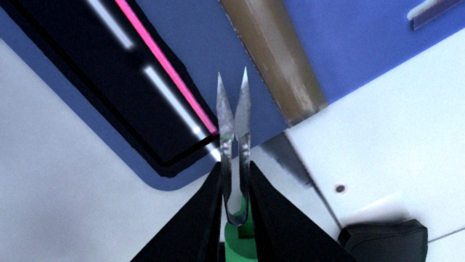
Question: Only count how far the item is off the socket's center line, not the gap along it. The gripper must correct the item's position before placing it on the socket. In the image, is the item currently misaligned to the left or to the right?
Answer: To the left
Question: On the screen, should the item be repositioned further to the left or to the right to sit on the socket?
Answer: It should be repositioned further to the right.
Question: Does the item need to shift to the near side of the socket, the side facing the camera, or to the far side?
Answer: far
